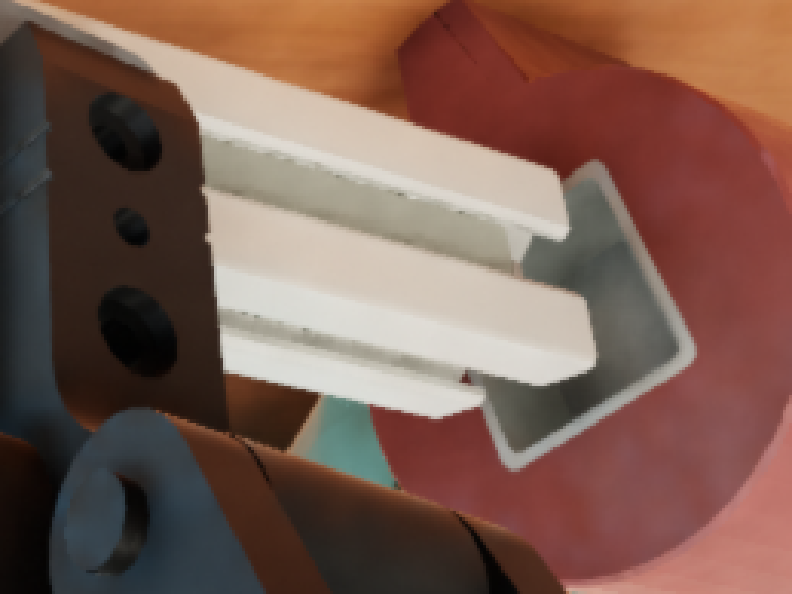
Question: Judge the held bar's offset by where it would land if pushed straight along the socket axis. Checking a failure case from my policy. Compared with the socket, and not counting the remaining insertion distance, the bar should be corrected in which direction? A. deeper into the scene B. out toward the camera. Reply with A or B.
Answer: A
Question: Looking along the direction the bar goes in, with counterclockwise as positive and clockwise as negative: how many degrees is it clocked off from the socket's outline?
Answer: -13.9°
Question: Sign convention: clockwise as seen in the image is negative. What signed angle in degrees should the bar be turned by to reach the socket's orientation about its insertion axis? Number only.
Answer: 13.9
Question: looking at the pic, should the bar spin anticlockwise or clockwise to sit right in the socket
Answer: anticlockwise
